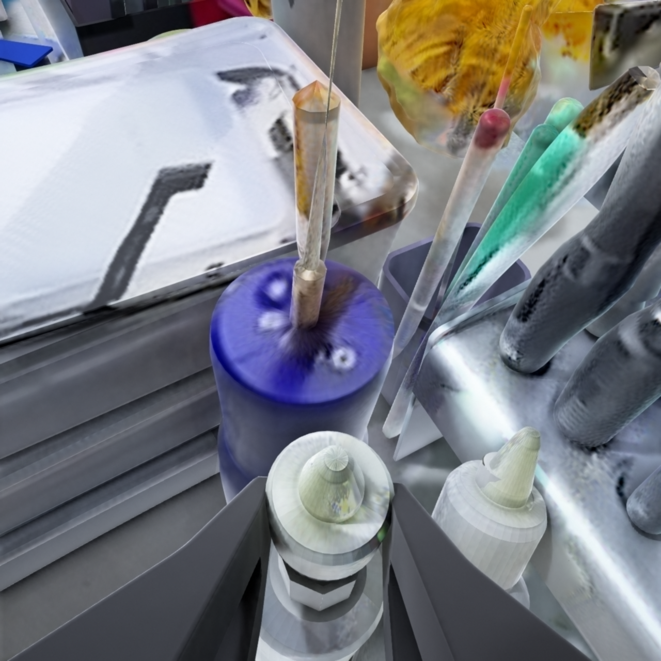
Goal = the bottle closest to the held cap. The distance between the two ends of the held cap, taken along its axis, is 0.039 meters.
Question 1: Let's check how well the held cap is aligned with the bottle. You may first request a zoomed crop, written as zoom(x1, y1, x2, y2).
zoom(180, 391, 450, 661)
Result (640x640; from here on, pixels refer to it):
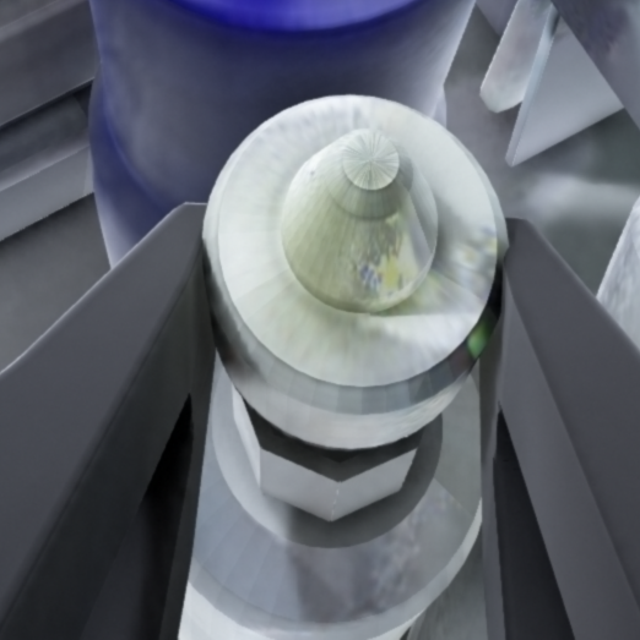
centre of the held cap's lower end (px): (343,308)
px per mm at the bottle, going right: 11.8
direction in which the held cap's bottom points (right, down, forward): [-0.03, 0.51, 0.86]
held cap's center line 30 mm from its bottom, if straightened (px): (366,172)
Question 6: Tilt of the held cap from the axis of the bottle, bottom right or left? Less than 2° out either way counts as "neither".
neither
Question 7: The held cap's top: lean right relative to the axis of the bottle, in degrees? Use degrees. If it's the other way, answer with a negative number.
-0.9
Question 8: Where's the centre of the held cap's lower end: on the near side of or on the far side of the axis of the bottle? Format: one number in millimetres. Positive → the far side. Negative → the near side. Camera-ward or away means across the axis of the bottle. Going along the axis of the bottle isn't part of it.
+3.7
